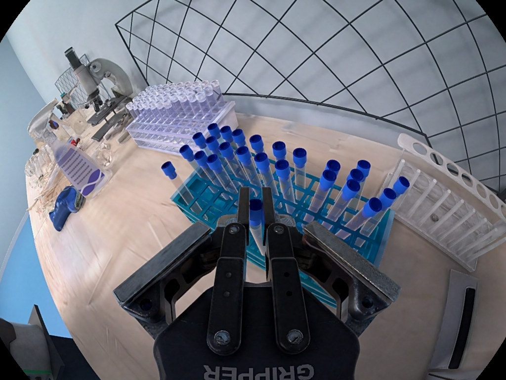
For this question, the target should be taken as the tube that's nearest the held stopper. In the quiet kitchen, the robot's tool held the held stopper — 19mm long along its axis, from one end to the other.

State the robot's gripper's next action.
Swing the held stopper's top 14° to the left and 14° nearer to the camera, pivoting on its lower end. Then slide it straight in.
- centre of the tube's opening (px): (255, 223)
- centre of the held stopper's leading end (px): (255, 222)
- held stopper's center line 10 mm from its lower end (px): (255, 213)
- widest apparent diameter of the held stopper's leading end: 13 px
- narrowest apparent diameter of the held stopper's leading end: 9 px
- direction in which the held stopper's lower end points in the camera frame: [0.00, 0.79, 0.61]
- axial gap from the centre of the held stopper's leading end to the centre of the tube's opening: 4 mm
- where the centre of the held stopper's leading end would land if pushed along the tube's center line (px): (255, 224)
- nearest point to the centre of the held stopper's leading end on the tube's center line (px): (254, 221)
